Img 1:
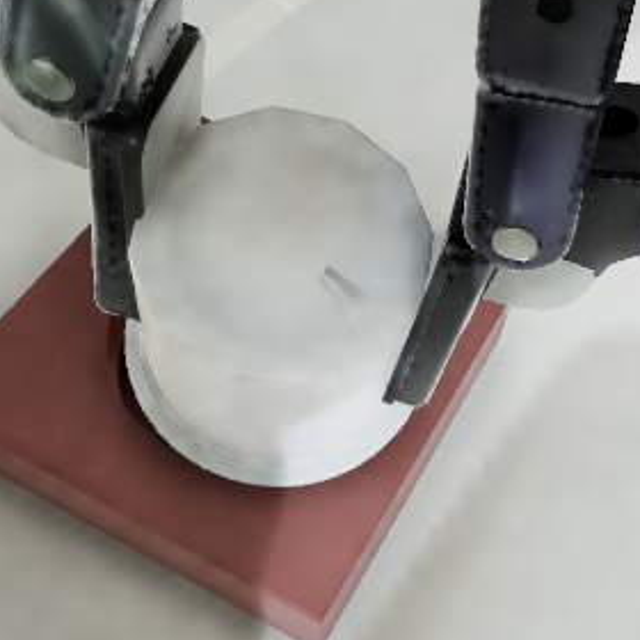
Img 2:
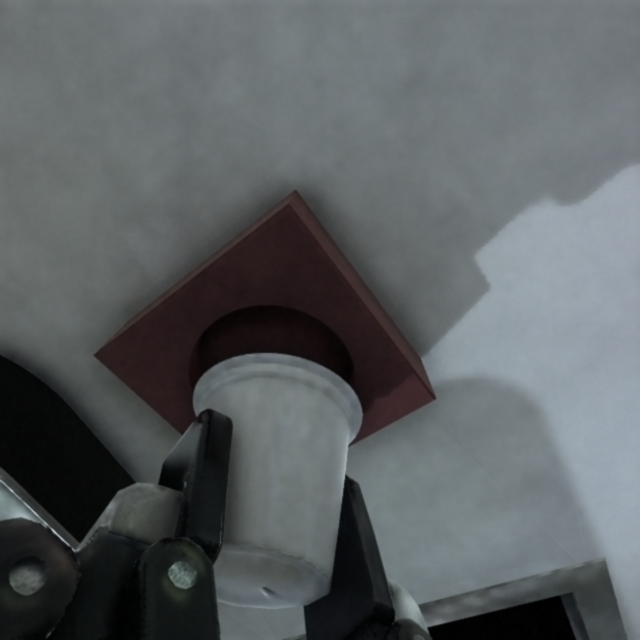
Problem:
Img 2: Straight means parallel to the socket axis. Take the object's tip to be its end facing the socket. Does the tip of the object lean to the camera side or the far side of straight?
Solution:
It leans to the camera side, by 13.9°.
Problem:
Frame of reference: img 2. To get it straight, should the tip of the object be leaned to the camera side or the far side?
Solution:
Lean it 13.9° to the far side.
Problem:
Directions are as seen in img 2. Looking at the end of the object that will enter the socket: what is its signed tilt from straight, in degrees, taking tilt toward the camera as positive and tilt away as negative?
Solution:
13.9°
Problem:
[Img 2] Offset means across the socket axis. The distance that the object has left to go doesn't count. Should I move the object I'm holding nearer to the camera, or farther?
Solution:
I should move it nearer.
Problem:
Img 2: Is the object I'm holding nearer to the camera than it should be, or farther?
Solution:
It's farther than it should be.
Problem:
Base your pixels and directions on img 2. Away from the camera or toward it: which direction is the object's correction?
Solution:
Toward the camera.
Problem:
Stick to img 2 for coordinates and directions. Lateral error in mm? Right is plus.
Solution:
3.6 mm
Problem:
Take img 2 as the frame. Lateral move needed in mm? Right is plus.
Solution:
-3.6 mm
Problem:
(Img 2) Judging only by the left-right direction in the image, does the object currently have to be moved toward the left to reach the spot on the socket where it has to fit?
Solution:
Yes
